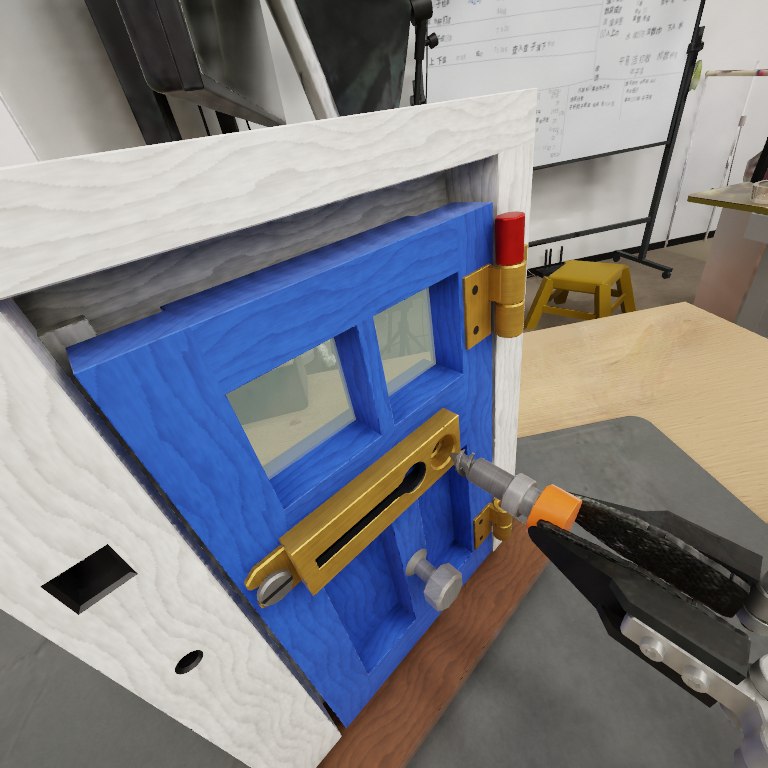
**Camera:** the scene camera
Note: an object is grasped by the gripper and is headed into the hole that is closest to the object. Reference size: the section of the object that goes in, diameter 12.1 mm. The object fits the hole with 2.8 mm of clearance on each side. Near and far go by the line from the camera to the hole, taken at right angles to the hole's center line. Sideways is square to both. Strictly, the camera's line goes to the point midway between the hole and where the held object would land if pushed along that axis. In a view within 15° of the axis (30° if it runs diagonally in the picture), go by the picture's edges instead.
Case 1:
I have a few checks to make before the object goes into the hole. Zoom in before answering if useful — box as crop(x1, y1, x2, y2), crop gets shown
crop(380, 370, 550, 540)
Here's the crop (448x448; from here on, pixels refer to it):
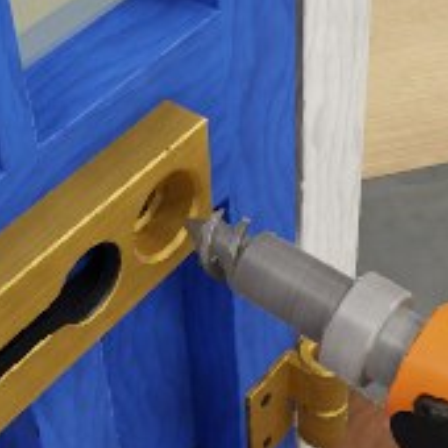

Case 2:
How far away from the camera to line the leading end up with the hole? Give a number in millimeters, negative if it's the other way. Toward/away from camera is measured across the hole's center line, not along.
+4

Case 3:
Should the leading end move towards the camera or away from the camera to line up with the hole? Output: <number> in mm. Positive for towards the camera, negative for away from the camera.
-4

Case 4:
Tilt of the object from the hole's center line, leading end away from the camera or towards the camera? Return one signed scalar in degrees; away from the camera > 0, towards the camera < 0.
-4

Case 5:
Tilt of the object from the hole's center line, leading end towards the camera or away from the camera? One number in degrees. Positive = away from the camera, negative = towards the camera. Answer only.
-4

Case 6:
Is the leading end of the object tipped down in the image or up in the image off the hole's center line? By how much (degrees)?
up, 1 degree

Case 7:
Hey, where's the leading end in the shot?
(186, 222)

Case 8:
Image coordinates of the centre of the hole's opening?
(166, 214)

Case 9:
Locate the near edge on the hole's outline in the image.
(145, 202)

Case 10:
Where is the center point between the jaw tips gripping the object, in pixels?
(423, 369)

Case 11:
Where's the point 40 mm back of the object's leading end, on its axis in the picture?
(397, 348)

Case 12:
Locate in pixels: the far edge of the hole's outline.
(186, 226)

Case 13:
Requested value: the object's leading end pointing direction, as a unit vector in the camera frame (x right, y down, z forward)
[-0.70, -0.36, 0.62]

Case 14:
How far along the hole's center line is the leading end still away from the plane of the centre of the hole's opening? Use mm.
6 mm

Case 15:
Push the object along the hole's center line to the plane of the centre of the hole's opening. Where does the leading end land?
(158, 206)

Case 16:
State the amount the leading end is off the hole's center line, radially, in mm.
4 mm
